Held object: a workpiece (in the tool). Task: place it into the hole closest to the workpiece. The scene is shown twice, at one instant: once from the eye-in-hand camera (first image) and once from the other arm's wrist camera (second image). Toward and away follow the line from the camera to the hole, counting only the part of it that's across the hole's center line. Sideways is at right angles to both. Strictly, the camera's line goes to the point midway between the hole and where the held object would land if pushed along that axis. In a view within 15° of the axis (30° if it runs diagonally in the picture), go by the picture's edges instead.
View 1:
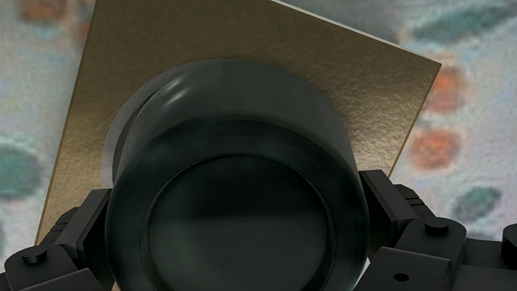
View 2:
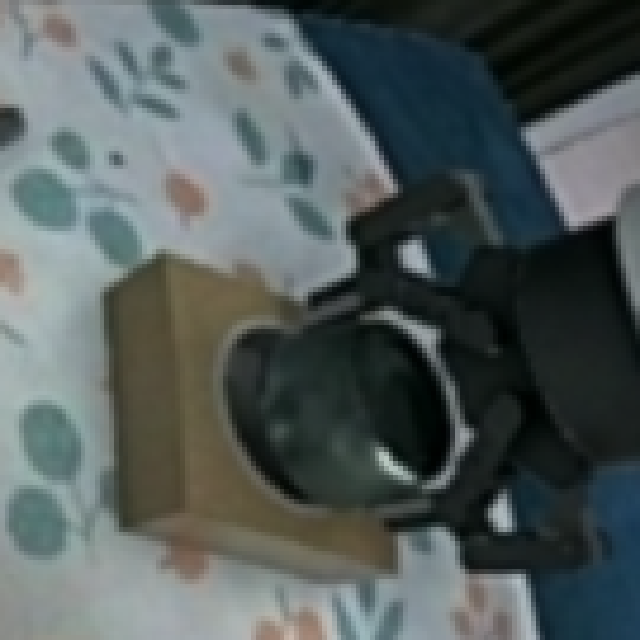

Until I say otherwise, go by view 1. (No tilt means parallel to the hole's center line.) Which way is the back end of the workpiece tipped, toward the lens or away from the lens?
Toward the lens
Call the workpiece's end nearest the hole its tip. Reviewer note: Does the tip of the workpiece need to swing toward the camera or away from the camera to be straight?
The tip needs to swing 2° toward the camera.
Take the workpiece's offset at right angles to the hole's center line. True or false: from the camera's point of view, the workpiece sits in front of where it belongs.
True
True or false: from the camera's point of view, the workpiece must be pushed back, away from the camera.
True
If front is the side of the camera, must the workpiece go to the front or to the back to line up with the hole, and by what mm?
To the back, 6.2 mm.
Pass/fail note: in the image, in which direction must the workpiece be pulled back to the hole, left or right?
Left
